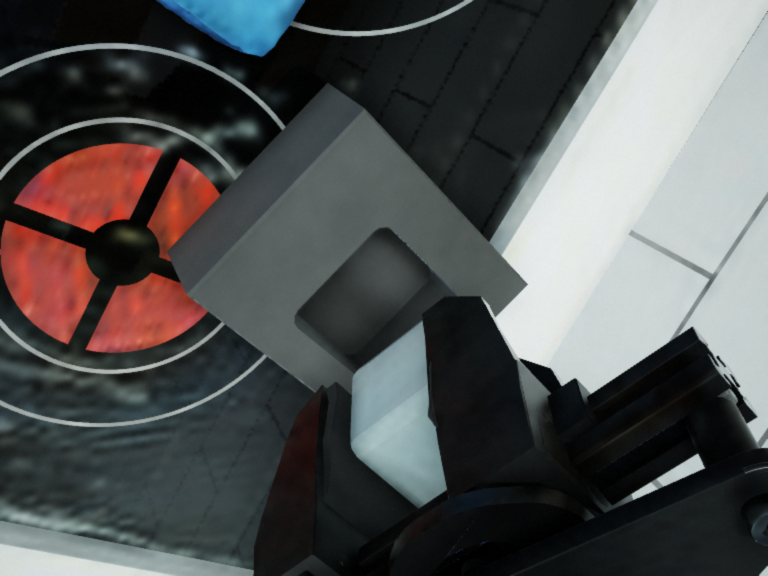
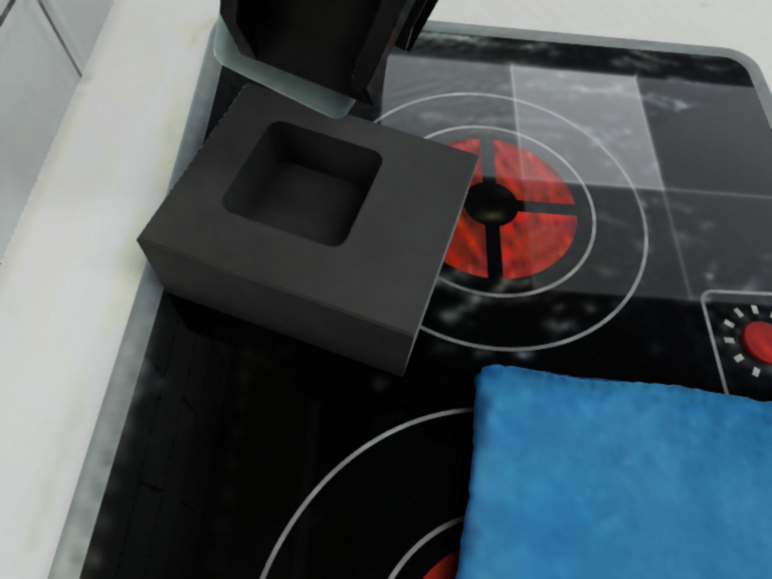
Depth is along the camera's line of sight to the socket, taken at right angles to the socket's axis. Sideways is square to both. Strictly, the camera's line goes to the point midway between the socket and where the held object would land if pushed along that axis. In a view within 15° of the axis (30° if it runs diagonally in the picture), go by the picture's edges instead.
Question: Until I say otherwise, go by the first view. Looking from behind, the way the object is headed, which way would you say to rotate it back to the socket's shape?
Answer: Clockwise.

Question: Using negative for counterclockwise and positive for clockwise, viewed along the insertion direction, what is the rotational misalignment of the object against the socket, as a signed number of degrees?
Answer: -2.0°

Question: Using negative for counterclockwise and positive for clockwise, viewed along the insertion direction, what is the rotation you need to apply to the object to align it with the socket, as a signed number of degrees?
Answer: +2.0°

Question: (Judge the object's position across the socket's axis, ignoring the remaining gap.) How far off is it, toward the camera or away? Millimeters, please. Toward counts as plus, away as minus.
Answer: +0.7 mm

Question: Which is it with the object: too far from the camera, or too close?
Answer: Too close to the camera, 0.7 mm.

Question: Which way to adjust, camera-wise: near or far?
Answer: Far.

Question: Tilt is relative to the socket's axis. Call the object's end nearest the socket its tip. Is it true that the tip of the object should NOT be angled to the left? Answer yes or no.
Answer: no

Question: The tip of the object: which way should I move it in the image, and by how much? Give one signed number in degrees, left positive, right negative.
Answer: 19.6°

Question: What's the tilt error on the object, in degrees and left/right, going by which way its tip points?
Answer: 19.6° right
